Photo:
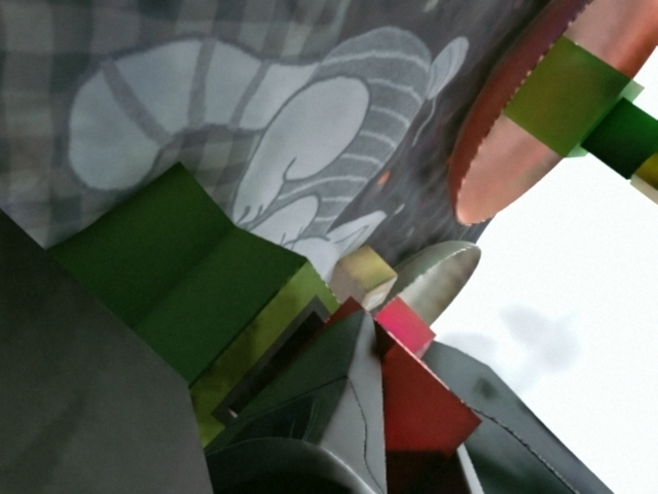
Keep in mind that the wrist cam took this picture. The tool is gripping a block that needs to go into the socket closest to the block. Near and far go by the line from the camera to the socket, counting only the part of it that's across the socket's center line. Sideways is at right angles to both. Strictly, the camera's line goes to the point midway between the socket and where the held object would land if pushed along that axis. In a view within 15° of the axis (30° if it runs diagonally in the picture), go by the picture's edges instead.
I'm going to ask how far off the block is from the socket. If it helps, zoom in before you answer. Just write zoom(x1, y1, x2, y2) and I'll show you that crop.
zoom(140, 104, 530, 494)
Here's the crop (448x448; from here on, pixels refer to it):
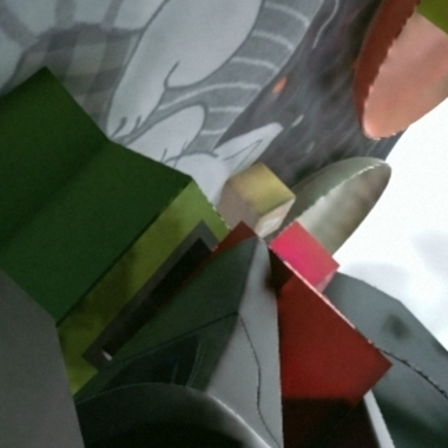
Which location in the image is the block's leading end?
(239, 308)
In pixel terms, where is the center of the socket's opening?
(186, 329)
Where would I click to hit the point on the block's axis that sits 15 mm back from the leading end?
(262, 341)
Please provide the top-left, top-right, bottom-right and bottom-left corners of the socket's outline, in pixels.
(199, 236), (258, 311), (174, 416), (99, 351)
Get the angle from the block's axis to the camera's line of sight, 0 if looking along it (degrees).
32
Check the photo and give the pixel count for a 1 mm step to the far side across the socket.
2.9
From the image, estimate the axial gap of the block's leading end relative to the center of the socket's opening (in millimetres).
9.6
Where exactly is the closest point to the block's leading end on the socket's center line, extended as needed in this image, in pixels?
(212, 348)
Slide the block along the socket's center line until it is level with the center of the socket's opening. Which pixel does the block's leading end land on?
(213, 291)
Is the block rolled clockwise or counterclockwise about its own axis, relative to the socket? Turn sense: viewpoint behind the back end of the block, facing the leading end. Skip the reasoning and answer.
counterclockwise
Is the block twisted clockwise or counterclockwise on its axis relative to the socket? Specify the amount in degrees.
7° counterclockwise
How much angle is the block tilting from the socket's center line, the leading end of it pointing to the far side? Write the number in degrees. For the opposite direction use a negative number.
19
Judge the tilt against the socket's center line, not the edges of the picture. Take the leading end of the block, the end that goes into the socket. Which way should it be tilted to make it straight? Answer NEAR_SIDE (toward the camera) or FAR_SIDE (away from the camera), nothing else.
NEAR_SIDE
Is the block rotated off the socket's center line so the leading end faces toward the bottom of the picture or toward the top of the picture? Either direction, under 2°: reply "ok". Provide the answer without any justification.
up
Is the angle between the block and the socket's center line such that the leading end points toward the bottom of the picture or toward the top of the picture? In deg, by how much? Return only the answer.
13° up
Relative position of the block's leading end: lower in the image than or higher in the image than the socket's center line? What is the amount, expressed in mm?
10.8 mm higher
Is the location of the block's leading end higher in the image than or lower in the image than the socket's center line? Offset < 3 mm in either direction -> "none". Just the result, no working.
higher
